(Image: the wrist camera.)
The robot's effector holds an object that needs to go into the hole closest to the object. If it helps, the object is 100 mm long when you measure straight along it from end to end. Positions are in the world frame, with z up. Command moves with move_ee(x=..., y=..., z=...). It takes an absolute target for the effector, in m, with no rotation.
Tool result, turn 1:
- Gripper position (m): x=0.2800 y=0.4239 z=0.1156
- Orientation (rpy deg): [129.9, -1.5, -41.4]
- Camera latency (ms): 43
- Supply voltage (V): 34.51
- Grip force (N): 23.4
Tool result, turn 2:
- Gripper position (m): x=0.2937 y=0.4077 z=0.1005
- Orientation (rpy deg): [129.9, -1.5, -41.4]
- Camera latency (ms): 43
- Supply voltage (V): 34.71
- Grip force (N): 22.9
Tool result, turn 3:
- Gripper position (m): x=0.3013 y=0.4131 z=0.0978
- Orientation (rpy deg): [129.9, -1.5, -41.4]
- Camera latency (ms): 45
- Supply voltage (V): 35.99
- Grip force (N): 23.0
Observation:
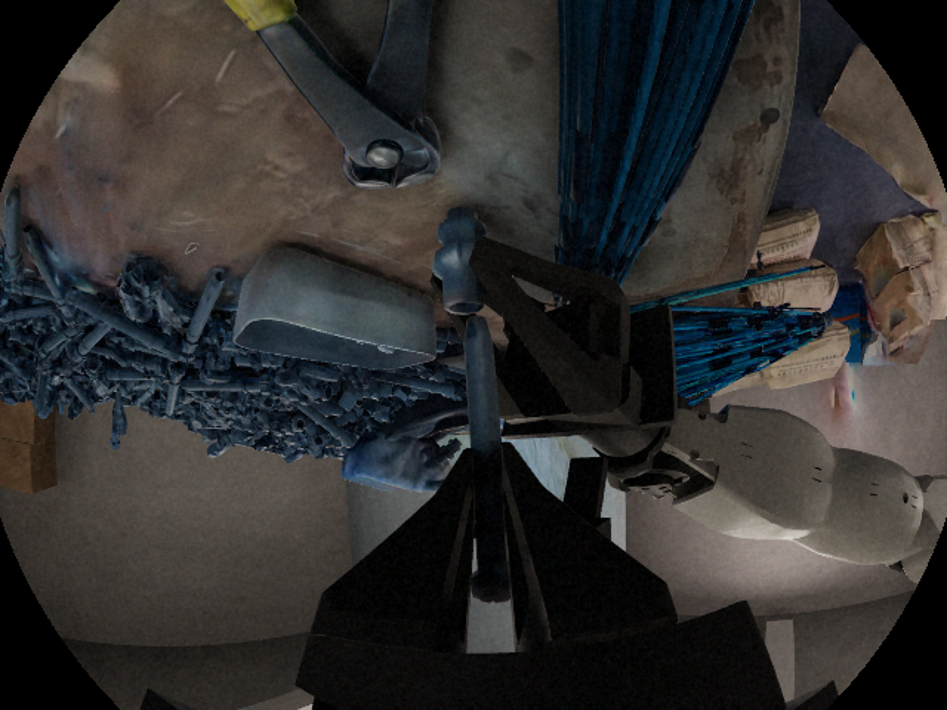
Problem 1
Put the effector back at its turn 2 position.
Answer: move_ee(x=0.2937, y=0.4077, z=0.1005)
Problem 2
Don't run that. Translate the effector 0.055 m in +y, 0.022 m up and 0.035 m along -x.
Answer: move_ee(x=0.2663, y=0.4681, z=0.1198)
